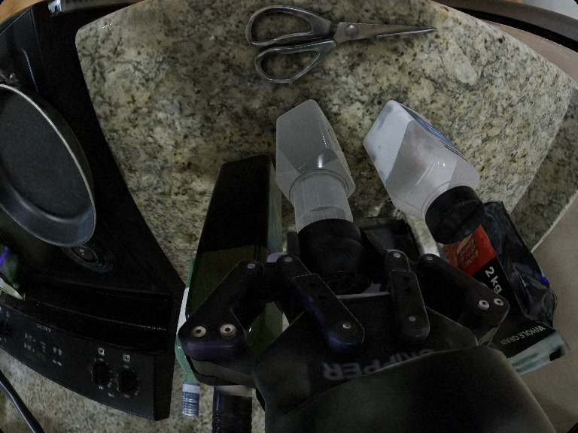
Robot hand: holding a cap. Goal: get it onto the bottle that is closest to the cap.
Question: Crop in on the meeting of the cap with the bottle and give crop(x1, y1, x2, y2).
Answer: crop(240, 150, 390, 300)
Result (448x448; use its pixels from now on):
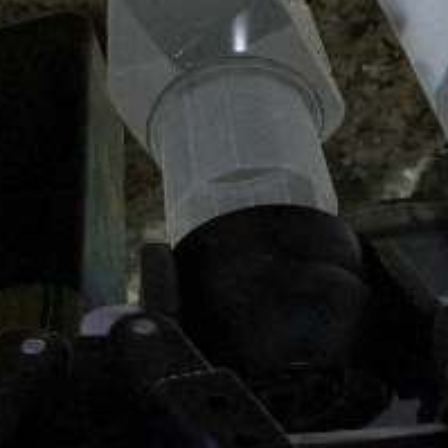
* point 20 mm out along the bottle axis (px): x=264, y=293
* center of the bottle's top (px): x=253, y=225
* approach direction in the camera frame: [-0.04, -0.72, 0.69]
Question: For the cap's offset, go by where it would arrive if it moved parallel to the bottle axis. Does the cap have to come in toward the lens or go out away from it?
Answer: in
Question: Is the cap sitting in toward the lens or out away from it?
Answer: out
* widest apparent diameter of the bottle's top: 171 px
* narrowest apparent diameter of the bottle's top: 112 px
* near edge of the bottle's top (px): x=241, y=163
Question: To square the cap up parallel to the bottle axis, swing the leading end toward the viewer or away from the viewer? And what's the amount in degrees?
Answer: away, 3 degrees
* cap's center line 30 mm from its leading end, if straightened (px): x=279, y=374
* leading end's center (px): x=261, y=266
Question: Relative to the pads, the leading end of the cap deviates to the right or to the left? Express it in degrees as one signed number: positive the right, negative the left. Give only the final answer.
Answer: -1
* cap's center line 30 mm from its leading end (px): x=279, y=378
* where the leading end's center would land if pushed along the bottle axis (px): x=258, y=247
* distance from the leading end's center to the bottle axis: 8 mm
